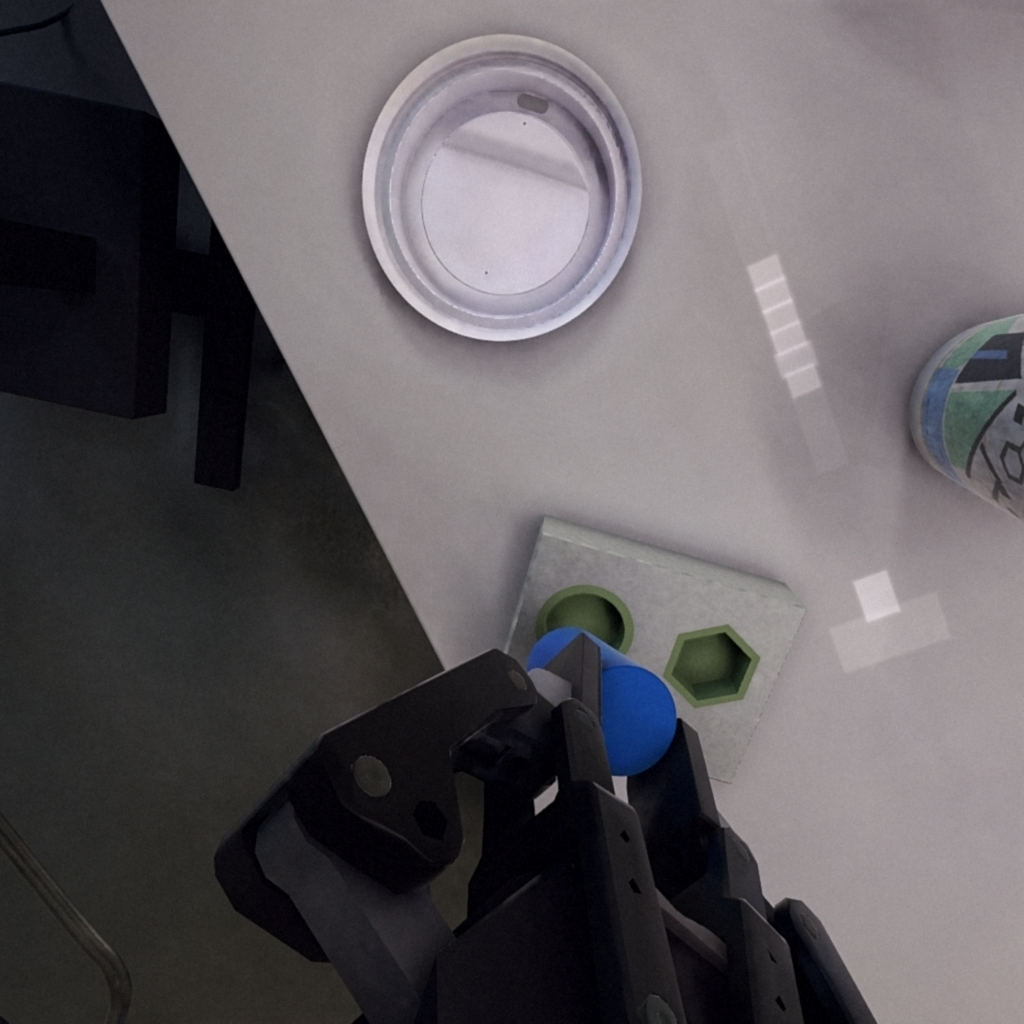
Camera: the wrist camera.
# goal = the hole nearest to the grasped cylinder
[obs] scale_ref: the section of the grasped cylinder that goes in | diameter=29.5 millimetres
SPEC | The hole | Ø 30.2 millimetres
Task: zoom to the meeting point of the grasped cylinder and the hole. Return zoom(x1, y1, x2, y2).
zoom(400, 530, 770, 900)
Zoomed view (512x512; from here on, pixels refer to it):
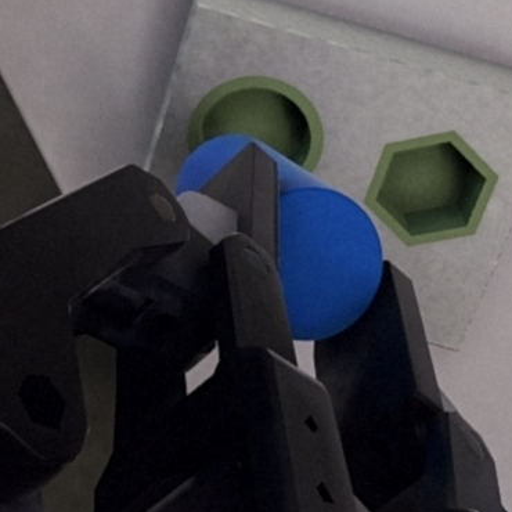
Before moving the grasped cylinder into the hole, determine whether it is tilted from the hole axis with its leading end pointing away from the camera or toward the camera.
Away
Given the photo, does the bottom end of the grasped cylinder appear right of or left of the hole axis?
Left
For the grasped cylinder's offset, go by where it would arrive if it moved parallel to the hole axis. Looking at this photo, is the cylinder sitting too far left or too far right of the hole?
It's sitting too far left.
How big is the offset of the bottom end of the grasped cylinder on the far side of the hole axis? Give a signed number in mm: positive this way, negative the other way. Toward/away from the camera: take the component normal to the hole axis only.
6.5
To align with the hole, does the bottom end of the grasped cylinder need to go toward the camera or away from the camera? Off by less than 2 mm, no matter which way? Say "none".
Toward
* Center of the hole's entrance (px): [255, 139]
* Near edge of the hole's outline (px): [253, 87]
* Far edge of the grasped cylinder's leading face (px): [237, 248]
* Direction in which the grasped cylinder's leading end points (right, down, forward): [-0.16, 0.00, 0.99]
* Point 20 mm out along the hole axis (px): [257, 173]
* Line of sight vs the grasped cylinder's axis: 19.1 degrees
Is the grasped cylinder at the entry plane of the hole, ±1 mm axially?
No
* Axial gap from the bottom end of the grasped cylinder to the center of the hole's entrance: 17.0 mm
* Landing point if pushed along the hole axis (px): [231, 161]
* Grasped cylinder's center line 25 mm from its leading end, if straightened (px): [232, 244]
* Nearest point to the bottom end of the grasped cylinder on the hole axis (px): [256, 167]
